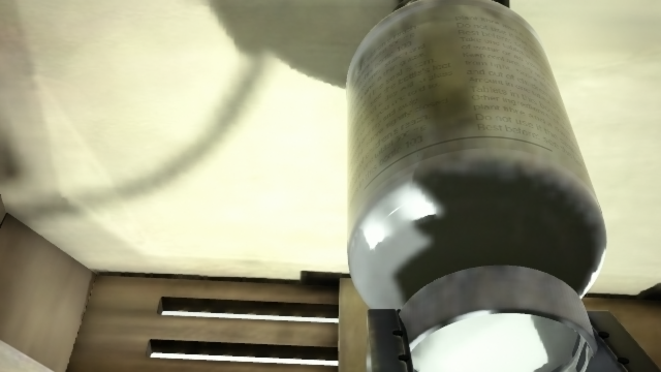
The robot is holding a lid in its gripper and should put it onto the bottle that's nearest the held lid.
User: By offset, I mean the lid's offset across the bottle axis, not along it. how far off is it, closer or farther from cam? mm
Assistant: farther, 6.7 mm

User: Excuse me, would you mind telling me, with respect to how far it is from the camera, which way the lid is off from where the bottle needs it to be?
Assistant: Too far from the camera
